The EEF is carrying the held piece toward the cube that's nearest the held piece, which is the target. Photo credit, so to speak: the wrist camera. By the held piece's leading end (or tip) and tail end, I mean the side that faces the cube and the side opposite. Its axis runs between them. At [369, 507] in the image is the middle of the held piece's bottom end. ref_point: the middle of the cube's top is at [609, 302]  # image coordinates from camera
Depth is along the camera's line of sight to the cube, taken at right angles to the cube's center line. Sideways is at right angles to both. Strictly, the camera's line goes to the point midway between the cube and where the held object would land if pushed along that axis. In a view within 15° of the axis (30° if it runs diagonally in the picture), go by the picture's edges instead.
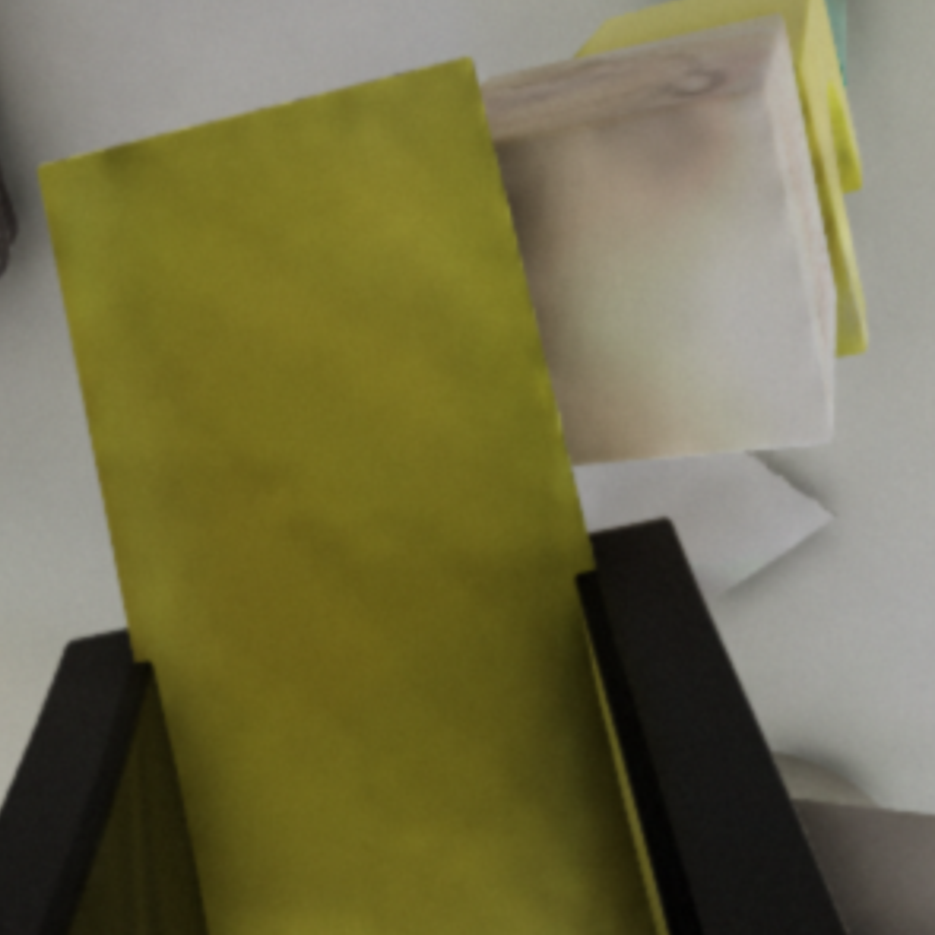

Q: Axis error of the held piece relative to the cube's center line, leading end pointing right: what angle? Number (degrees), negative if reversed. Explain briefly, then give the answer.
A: Leading end at [369, 507]
20 mm back along its center line: [362, 686]
If it were straight, that would be at [254, 692]
The difference has a component of 93.1 px right
At about 17.37 px/mm, that's 93.1 / 17.37 = 5.4 mm
Its tail end leans asin(5.4 / 20) = 16° that way, so its leading end points left
Answer: -16
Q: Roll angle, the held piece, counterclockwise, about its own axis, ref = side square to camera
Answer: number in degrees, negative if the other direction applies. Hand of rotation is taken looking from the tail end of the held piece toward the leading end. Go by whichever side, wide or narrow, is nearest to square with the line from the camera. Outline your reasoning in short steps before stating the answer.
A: Across its leading end, its midline runs from [176, 551] to [567, 463]
Square to the camera, that would run from [167, 501] to [570, 514]
So it's rolled about 16° counterclockwise
Answer: 16
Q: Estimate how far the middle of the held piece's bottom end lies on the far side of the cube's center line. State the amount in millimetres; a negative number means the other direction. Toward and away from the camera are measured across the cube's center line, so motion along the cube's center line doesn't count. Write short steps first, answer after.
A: Leading end at [369, 507], cube at [609, 302]
Gap along the axis ≈ 16.3 mm
Pushed straight on, it lands at [434, 403]
Its miss has a component of 171.5 px to the far side
Scale that way ≈ 10.83 px/mm
Offset = 171.5 / 10.83 = 15.8 mm
Answer: 15.8
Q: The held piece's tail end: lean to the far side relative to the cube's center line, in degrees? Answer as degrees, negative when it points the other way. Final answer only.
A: -11
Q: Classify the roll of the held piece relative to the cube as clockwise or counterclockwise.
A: Clockwise
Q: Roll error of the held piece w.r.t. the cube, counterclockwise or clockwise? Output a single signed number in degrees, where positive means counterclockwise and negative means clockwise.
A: -2
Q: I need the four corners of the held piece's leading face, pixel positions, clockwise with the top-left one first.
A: [38, 164], [471, 54], [644, 792], [289, 863]
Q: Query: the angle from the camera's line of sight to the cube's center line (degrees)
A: 25 degrees
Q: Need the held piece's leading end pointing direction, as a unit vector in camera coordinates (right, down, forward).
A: [0.00, -0.33, 0.94]
